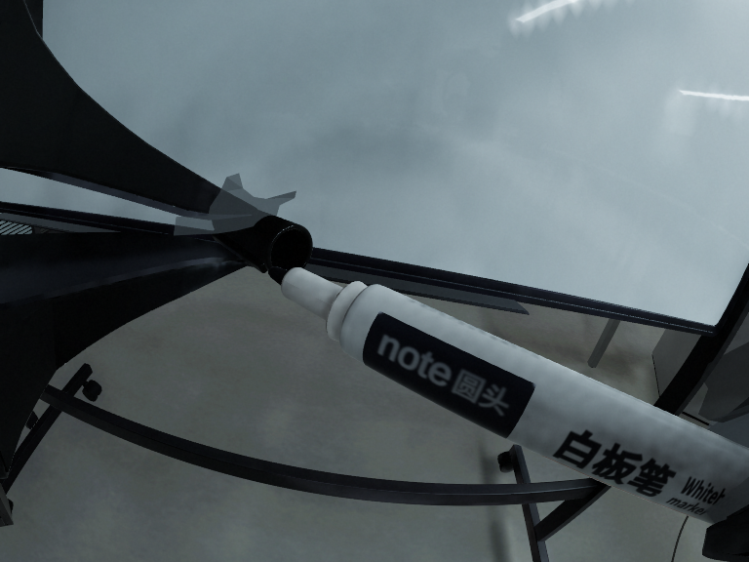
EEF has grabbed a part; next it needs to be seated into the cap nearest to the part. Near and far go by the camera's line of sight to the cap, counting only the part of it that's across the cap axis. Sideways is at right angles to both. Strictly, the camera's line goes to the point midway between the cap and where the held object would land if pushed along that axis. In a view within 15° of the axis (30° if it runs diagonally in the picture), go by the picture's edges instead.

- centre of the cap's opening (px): (291, 252)
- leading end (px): (269, 270)
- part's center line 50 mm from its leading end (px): (473, 373)
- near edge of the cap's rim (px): (275, 242)
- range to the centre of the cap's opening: 8.8 cm
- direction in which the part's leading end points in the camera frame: [-0.82, -0.37, 0.43]
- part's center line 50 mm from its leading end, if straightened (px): (457, 387)
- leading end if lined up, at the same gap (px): (297, 256)
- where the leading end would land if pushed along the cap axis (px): (263, 265)
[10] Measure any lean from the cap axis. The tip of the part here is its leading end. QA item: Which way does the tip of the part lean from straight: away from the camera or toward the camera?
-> The tip leans 8° toward the camera.
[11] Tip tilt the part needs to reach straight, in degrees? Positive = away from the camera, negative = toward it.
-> +8°
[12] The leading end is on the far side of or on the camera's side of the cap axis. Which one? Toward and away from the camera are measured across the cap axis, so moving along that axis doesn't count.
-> camera's side
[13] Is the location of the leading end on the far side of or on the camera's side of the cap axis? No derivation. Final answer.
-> camera's side
